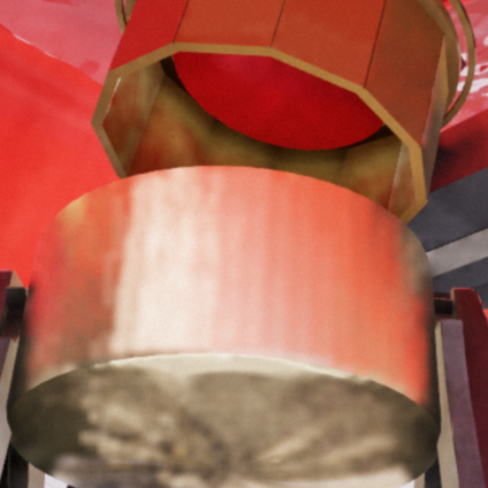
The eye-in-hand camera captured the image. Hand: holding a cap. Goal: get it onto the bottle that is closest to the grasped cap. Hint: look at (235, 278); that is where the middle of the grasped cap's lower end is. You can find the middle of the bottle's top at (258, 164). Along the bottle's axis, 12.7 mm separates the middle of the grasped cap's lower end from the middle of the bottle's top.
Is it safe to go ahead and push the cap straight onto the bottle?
Not yet. Swing the cap's back end 11 deg left, pivoting on its leading end. Shift the cap 1.2 mm left and 6.3 mm closer to the camera. Then guide it straight on.

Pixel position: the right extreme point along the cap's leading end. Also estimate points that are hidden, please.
(423, 299)

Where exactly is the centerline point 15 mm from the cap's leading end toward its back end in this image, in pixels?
(229, 391)

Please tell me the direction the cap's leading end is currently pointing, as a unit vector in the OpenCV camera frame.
[0.01, -0.87, 0.49]

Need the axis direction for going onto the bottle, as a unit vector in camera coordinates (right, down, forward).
[0.20, -0.85, 0.49]

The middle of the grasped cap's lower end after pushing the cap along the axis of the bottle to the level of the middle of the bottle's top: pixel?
(259, 194)
